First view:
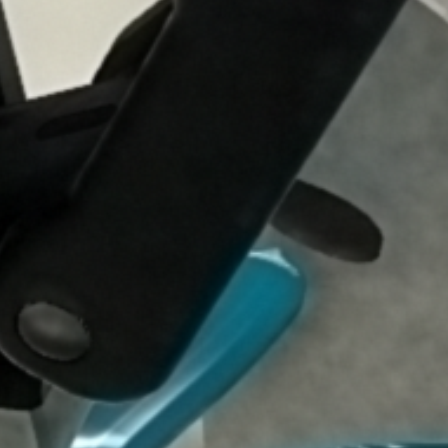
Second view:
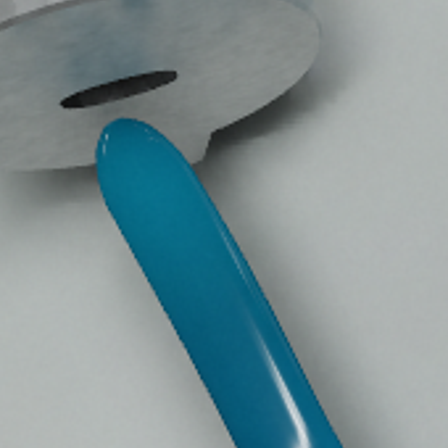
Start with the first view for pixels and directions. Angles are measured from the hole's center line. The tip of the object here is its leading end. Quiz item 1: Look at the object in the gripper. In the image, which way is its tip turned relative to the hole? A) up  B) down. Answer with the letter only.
A
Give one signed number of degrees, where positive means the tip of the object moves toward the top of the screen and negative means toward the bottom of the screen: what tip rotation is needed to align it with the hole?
-9
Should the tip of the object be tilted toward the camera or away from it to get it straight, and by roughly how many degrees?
Toward the camera, 8°
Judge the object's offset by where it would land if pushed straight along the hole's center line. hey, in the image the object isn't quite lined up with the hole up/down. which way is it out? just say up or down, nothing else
down
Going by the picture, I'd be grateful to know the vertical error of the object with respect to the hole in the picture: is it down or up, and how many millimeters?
Down, 1.6 mm
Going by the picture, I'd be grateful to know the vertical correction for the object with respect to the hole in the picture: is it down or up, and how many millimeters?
Up, 1.6 mm
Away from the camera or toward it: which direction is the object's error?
Away from the camera.
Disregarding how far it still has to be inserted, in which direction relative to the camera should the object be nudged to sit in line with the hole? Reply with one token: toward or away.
toward
